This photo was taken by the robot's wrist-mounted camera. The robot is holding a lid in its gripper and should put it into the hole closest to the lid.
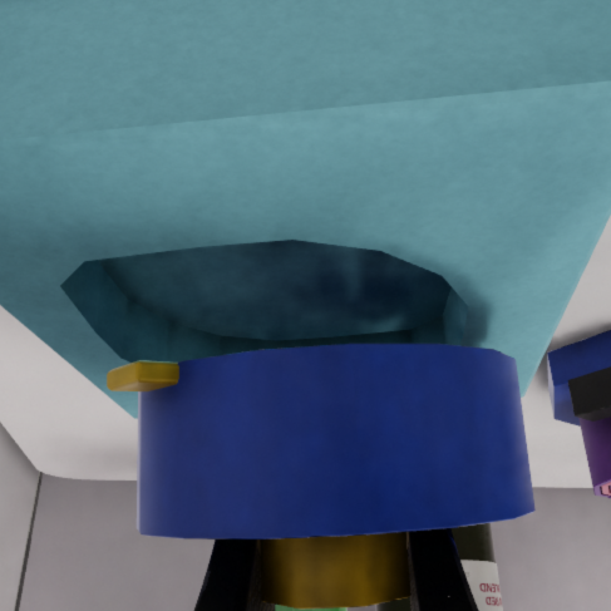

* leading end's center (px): [325, 375]
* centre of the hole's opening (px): [282, 334]
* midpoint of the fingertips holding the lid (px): [336, 535]
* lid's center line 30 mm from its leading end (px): [334, 538]
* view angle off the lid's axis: 83°
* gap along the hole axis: 0.84 cm
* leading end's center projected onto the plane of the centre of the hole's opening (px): [324, 335]

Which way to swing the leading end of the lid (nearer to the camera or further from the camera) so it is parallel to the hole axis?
further

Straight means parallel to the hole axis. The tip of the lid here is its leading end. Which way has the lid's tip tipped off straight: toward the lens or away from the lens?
Toward the lens, by 13°.

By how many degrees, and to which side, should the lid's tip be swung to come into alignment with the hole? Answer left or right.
2 degrees, right

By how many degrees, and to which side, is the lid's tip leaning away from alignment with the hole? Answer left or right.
2 degrees, left

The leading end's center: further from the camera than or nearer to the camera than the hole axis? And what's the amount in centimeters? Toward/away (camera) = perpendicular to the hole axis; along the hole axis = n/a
further, 0.10 cm

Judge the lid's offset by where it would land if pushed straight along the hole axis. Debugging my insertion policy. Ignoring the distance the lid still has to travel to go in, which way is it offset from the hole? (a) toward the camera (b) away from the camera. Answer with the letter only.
b
